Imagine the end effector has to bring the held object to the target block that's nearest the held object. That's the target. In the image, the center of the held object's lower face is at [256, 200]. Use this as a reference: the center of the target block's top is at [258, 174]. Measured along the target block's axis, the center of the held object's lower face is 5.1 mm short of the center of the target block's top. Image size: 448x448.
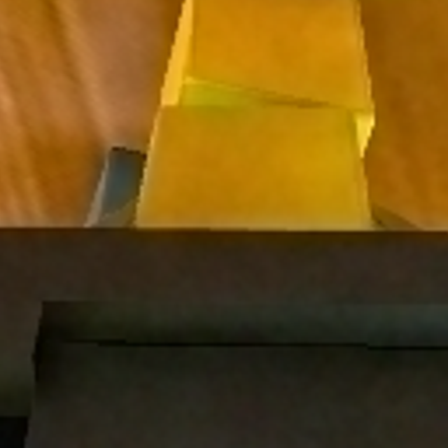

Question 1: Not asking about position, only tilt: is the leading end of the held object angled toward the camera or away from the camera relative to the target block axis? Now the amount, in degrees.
Away, 13°
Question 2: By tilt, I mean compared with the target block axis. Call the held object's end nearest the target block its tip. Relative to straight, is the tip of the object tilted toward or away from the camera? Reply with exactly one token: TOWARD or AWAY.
AWAY
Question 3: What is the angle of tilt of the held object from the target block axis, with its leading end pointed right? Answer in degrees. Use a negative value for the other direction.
0
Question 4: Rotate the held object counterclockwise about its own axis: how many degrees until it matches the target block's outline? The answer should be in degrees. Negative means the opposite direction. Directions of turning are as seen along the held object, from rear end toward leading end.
-14
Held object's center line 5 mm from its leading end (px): [256, 222]
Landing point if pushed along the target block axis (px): [256, 173]
